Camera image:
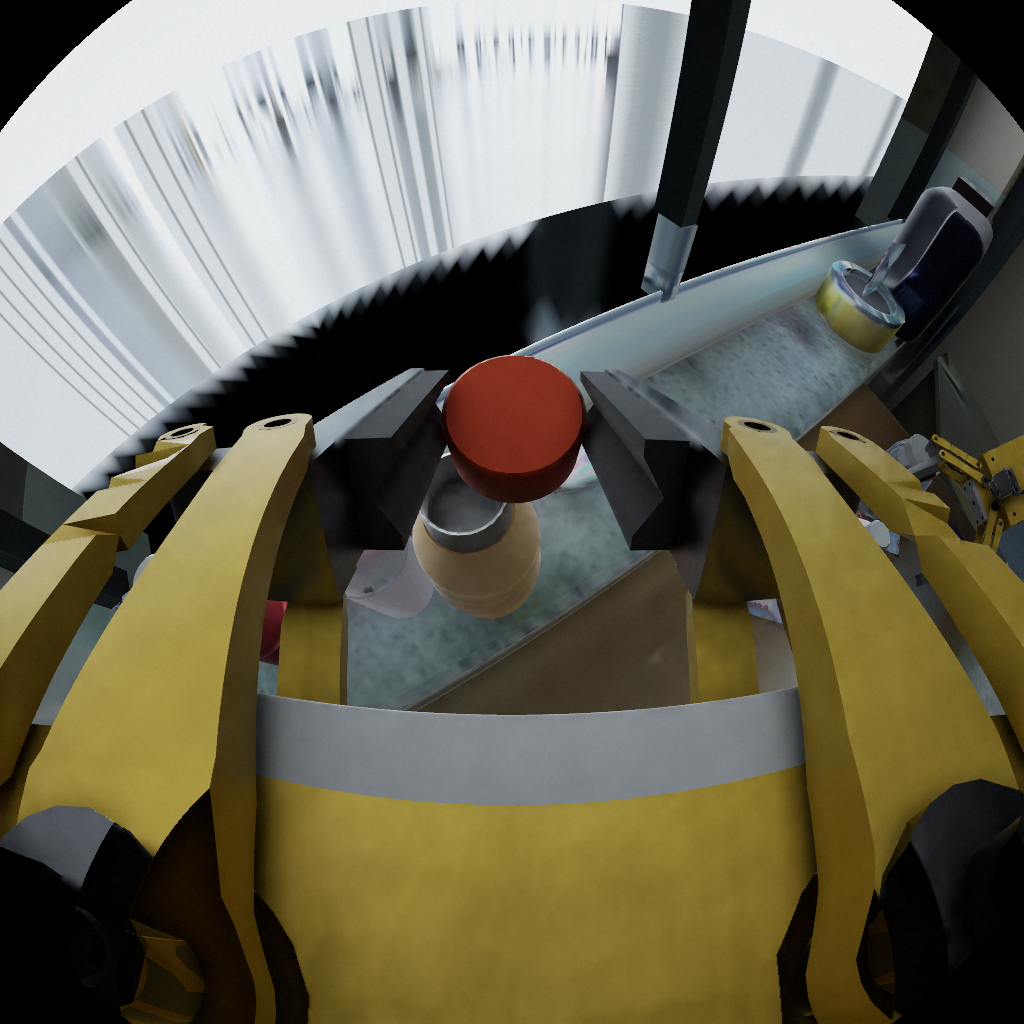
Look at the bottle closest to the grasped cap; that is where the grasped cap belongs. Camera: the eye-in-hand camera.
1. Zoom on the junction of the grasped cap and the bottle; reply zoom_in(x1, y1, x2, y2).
zoom_in(410, 200, 760, 550)
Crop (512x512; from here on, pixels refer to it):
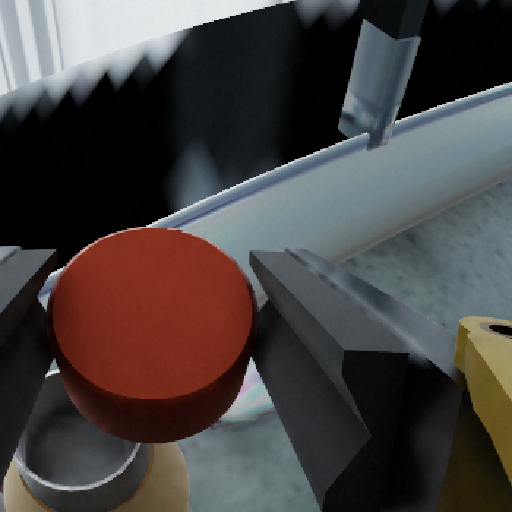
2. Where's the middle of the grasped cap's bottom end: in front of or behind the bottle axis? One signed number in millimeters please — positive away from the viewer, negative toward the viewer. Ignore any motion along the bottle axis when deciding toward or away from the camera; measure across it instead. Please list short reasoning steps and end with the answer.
Lower end at (153, 354), bottle at (76, 426)
Gap along the axis ≈ 27.8 mm
Pushed straight on, it lands at (155, 412)
Its miss has a component of 0.5 px away from the viewer
Scale that way ≈ 3.59 px/mm
Offset = 0.5 / 3.59 = 0.1 mm
So: 0.1
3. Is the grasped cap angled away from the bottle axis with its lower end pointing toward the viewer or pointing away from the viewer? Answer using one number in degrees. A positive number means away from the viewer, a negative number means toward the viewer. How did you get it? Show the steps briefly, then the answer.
If it were straight, the grasped cap would be seen about 31° from end-on
It's seen about 26° from end-on
Its rear end leans 31 - 26 = 5° toward the viewer, so its lower end points away from the viewer
So: 5
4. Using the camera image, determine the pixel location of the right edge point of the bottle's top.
(147, 414)
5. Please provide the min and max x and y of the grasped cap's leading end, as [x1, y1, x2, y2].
[60, 276, 246, 442]
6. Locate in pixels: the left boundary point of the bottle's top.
(6, 438)
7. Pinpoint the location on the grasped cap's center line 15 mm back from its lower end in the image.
(152, 320)
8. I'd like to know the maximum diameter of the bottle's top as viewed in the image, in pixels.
142
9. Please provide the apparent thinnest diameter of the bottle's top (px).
127
